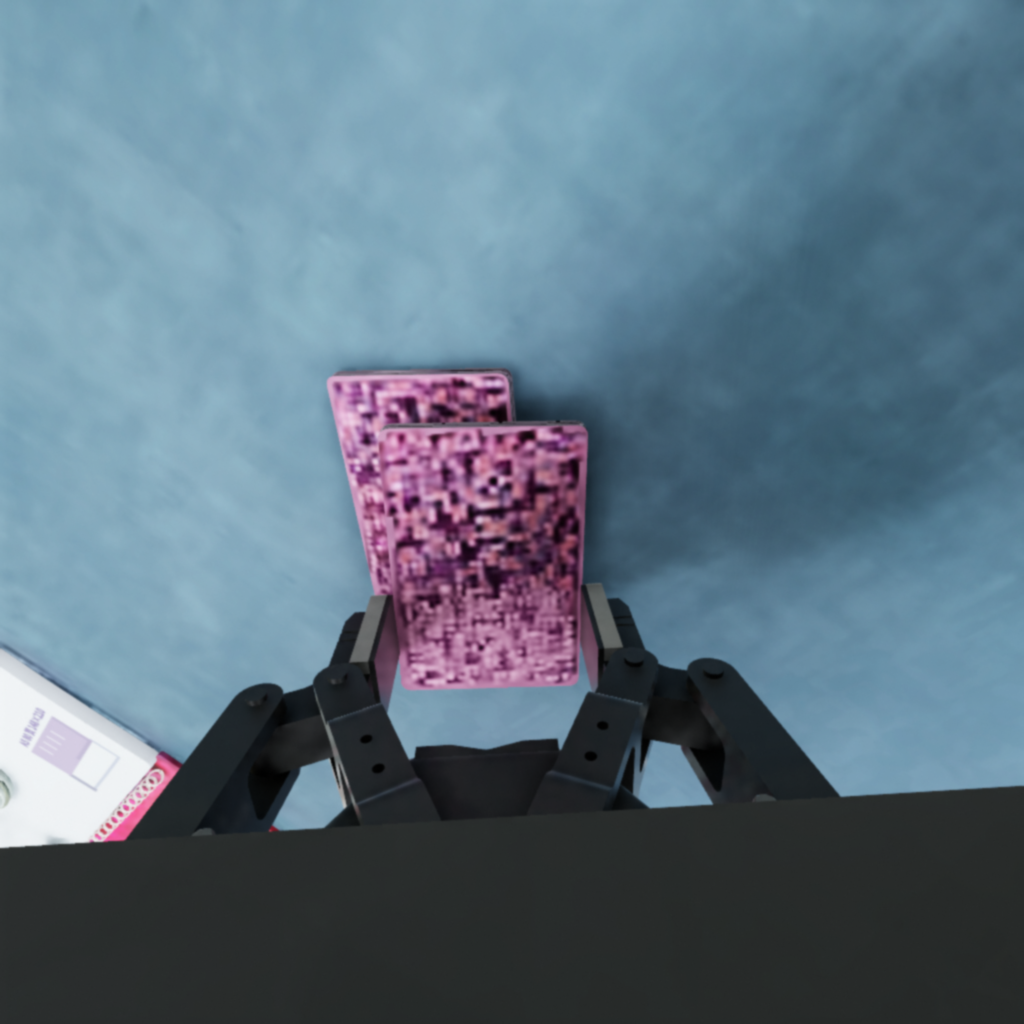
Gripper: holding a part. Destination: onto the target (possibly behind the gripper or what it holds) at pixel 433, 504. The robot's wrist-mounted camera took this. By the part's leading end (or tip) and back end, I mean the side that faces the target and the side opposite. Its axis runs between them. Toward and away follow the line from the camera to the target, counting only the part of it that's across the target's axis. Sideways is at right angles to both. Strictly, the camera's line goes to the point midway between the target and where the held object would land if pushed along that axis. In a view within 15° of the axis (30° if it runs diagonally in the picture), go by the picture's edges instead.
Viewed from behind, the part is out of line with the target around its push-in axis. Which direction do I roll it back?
Counterclockwise
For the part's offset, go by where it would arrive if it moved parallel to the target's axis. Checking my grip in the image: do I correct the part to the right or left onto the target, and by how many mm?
Left, 24.1 mm
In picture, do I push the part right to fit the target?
No
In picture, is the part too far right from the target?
Yes
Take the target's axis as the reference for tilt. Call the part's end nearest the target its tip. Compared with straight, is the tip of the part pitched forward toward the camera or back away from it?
The tip is pitched back away from the camera.
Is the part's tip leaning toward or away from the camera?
It's leaning away from the camera.
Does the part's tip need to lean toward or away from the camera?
It needs to lean toward the camera.
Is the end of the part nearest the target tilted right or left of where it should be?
left
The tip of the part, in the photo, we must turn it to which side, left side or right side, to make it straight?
right
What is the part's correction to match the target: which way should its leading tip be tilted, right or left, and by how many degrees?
Right, 9 degrees
